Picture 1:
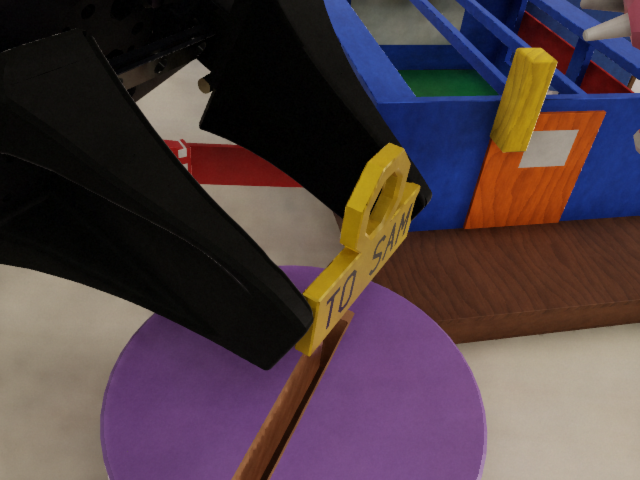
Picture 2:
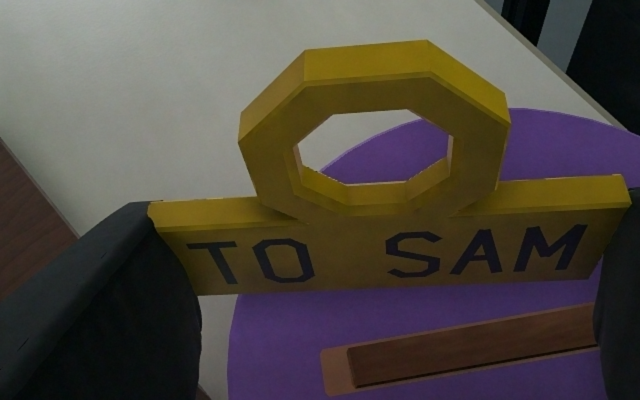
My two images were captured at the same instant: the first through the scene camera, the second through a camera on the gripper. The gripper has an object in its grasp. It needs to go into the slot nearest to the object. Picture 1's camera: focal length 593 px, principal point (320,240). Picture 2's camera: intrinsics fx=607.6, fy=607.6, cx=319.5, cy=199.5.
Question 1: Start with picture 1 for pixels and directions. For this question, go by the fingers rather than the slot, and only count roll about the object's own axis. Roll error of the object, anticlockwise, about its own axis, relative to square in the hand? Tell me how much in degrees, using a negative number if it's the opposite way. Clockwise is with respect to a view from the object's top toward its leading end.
0.5
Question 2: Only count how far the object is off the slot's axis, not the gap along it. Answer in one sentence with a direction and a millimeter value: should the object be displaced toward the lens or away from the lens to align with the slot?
It should be displaced 17.4 mm toward the lens.
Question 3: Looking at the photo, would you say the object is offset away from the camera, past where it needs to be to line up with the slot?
Yes
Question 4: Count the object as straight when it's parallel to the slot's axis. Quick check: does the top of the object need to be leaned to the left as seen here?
Yes.
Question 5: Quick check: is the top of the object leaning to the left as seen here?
No.
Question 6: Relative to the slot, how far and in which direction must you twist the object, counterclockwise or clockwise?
Twist it 8.4° counterclockwise.
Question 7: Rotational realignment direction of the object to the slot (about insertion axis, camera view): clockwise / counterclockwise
counterclockwise
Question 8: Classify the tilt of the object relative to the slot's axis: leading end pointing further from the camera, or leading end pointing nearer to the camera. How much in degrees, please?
further, 0.5 degrees
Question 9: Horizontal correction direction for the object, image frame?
left
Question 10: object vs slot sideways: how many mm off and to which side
10.2 mm, right
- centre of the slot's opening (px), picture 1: (298,390)
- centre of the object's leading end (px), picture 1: (356,286)
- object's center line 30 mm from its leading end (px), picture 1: (380,183)
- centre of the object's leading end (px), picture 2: (382,275)
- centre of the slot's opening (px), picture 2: (521,338)
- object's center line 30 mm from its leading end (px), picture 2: (370,120)
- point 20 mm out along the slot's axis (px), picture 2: (548,284)
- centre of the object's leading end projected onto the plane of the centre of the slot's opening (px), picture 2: (385,328)
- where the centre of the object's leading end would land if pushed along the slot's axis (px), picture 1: (347,341)
